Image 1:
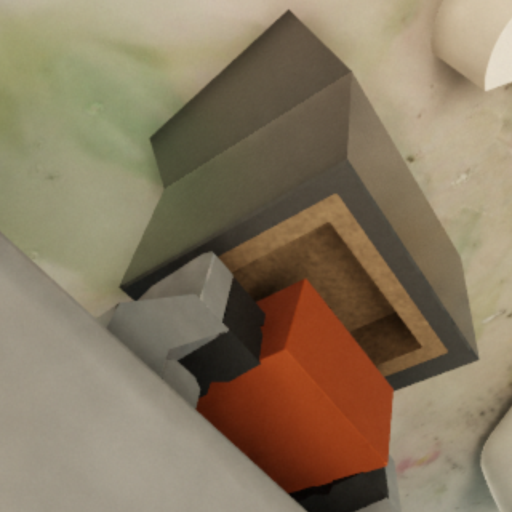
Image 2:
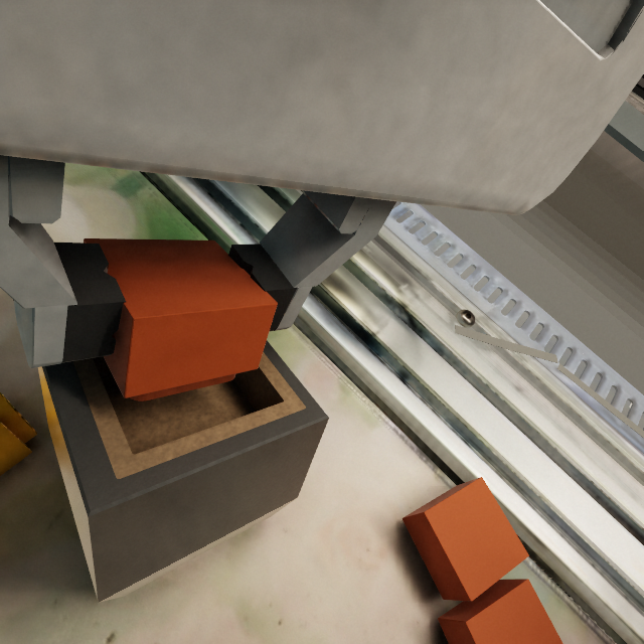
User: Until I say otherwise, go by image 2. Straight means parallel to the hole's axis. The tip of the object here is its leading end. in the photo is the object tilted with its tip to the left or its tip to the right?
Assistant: left

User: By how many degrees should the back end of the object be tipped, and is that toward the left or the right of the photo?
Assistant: 4.5°, toward the left.

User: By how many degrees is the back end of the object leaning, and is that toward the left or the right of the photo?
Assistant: 4.5°, toward the right.

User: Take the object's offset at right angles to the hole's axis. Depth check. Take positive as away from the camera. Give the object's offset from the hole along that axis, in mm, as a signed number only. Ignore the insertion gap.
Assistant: +3

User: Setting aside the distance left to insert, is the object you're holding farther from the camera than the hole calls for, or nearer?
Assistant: Farther

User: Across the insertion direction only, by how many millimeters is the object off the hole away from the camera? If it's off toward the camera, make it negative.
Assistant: +3 mm

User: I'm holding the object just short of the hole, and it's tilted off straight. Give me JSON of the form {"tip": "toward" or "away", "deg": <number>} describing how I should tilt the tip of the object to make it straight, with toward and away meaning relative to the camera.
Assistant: {"tip": "away", "deg": 4.5}

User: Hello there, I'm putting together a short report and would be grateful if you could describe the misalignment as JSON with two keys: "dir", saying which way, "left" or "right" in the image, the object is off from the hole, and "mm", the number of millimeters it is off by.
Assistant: {"dir": "left", "mm": 5}
